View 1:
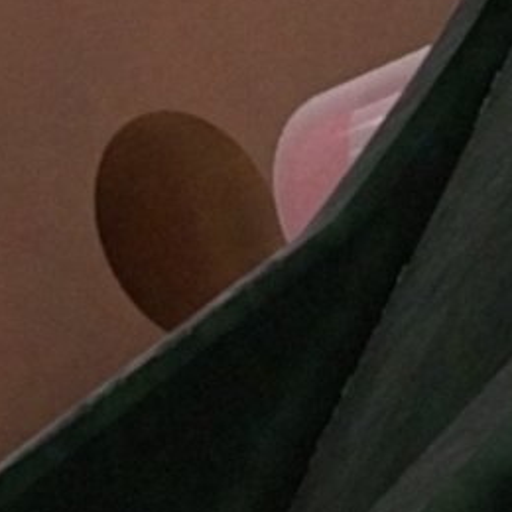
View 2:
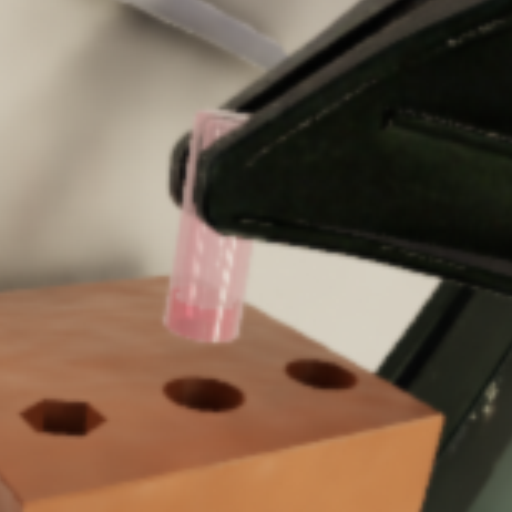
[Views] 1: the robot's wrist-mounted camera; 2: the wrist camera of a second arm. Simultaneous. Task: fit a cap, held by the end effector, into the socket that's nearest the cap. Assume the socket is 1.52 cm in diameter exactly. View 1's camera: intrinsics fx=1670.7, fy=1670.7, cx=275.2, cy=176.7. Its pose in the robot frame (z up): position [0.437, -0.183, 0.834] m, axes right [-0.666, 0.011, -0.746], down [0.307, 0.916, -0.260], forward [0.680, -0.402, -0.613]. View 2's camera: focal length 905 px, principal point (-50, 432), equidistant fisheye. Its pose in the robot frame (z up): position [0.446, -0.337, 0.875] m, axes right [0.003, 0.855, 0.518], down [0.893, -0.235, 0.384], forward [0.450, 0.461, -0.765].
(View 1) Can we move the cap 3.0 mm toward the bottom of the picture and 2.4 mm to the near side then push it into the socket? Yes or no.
No. That move goes the wrong way. Tilt the cap's back end 3° to the far side, pivoting on its leading end. Shift the cap 3.0 mm toward the top of the picture and 2.4 mm to the near side. Then slide it straight in.
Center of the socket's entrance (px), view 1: (193, 226)
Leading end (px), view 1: (362, 205)
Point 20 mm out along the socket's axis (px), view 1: (429, 117)
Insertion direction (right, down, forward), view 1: [-0.67, 0.31, 0.68]
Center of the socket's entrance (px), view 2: (204, 393)
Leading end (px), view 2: (200, 329)
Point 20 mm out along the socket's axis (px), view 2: (215, 288)
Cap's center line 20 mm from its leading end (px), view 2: (217, 221)
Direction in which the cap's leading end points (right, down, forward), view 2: [-0.06, 0.89, 0.45]
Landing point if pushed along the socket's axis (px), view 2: (194, 385)
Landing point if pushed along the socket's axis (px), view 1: (238, 258)
